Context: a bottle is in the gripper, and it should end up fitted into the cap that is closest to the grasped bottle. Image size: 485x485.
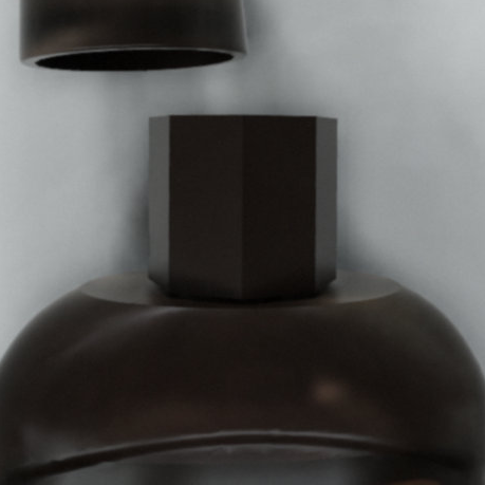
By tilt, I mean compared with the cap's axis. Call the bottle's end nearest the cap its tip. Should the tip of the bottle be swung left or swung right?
It should be swung left.

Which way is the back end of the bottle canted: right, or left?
It's canted left.

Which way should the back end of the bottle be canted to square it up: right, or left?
It should be canted right.

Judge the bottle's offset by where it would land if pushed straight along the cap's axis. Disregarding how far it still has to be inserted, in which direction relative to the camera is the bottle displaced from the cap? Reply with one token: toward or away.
toward

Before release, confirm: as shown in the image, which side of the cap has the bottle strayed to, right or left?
Right
